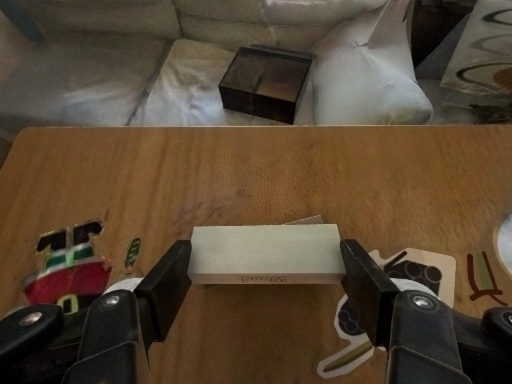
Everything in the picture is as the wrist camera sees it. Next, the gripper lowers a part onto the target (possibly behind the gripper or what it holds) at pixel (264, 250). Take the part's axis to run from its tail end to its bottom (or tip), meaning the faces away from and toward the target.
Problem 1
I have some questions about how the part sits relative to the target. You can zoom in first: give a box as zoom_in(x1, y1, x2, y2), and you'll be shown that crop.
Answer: zoom_in(90, 100, 370, 380)
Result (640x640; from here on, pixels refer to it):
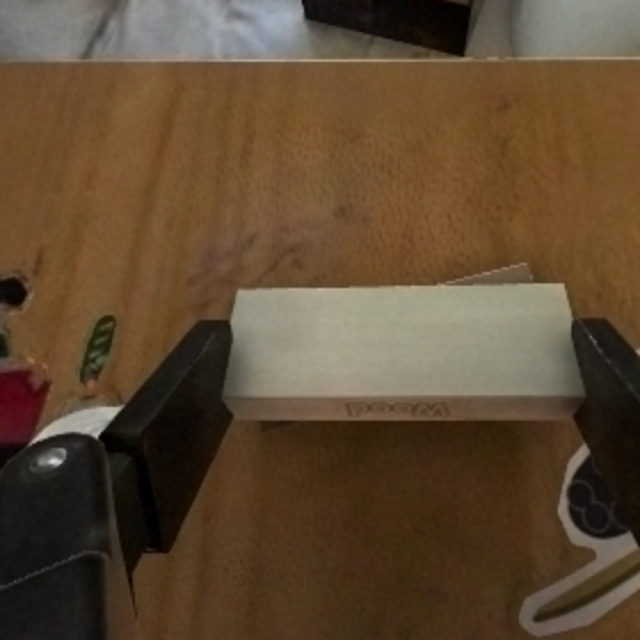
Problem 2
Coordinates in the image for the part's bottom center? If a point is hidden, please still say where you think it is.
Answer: (399, 364)
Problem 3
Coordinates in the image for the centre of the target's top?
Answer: (399, 344)
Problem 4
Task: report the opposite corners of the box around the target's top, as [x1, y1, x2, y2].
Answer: [244, 260, 562, 435]
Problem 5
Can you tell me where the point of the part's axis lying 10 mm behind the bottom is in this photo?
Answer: (398, 346)
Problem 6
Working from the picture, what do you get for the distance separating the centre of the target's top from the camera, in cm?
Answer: 13.0 cm
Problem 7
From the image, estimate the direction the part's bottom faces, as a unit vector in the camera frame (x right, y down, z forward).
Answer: [0.06, 0.64, 0.77]
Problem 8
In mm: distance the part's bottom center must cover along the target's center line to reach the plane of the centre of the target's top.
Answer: Unclear from nearly end-on: probably 0 to 12 mm. A side view would settle it.
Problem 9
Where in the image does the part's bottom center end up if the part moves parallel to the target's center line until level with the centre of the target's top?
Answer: (400, 366)
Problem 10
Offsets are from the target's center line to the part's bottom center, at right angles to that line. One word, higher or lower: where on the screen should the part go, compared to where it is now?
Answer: higher
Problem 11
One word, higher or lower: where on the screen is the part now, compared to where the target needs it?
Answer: lower
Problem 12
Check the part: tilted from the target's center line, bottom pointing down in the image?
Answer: yes
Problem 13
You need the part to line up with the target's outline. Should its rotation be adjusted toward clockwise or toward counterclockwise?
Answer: It should be adjusted toward counterclockwise.
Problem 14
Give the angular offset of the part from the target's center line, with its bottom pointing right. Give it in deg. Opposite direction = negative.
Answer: 1
